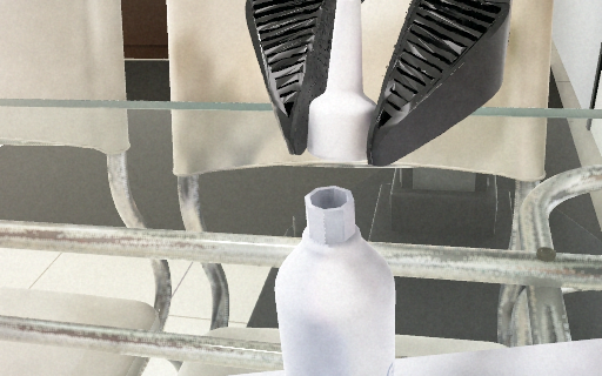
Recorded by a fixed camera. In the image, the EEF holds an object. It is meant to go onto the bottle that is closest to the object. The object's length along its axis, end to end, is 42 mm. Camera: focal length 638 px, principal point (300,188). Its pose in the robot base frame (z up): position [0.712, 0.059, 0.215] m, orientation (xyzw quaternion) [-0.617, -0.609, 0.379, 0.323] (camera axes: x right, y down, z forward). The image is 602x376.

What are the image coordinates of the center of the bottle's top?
(329,198)
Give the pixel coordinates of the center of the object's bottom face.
(341,153)
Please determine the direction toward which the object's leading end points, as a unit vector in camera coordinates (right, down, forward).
[-0.03, 0.95, 0.32]
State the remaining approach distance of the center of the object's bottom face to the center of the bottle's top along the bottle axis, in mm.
15 mm
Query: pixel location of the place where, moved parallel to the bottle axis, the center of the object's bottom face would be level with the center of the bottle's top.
(343,200)
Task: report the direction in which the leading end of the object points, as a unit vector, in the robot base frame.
[0.21, -0.09, -0.97]
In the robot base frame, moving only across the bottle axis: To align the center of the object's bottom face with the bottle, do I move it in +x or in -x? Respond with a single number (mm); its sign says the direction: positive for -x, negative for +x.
1
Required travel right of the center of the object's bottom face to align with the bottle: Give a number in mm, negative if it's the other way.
-4
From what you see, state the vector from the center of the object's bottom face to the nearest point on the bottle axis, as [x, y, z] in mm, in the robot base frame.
[-1.3, -4.2, 0.0]
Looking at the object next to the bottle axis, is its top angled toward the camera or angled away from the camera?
Away
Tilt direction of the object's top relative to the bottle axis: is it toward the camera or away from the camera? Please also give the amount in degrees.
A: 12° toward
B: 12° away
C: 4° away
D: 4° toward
B
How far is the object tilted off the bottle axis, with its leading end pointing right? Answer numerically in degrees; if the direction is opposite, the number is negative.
-5
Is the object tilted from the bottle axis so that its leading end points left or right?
Left
